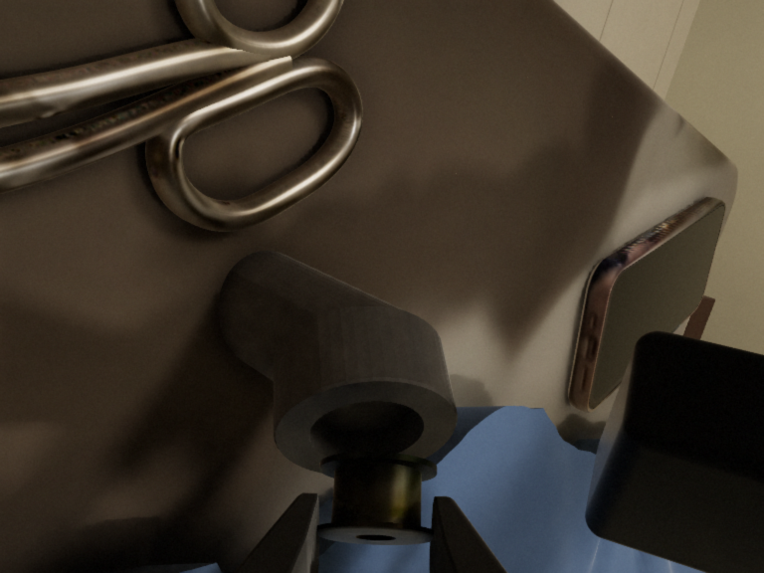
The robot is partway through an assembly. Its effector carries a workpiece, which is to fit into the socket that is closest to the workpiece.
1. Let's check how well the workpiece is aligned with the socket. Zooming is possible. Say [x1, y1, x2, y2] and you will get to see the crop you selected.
[210, 290, 470, 550]
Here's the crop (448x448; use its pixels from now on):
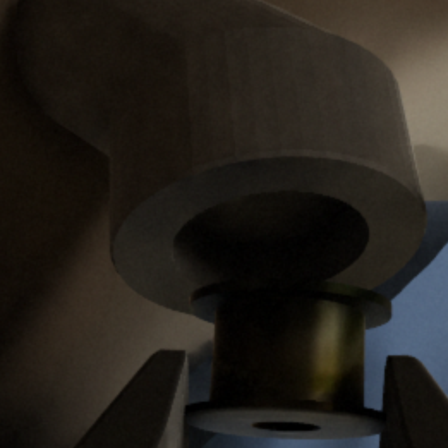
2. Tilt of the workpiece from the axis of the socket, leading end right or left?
right
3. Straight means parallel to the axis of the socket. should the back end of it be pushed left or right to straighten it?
right
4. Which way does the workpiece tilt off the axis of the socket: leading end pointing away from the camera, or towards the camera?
towards
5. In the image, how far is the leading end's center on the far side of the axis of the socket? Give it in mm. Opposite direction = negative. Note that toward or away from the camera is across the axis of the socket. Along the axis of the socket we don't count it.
-7.5
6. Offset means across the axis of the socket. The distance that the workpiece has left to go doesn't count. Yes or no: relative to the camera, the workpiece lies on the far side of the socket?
No
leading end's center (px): [290, 303]
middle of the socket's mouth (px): [270, 246]
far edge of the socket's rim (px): [276, 293]
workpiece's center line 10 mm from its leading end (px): [286, 407]
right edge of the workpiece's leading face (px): [392, 306]
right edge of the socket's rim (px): [369, 233]
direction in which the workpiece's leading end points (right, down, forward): [0.04, -0.88, 0.47]
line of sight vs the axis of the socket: 60.3 deg
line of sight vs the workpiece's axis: 77.2 deg
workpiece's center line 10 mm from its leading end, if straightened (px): [302, 400]
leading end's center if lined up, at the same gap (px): [281, 338]
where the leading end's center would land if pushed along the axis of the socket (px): [279, 209]
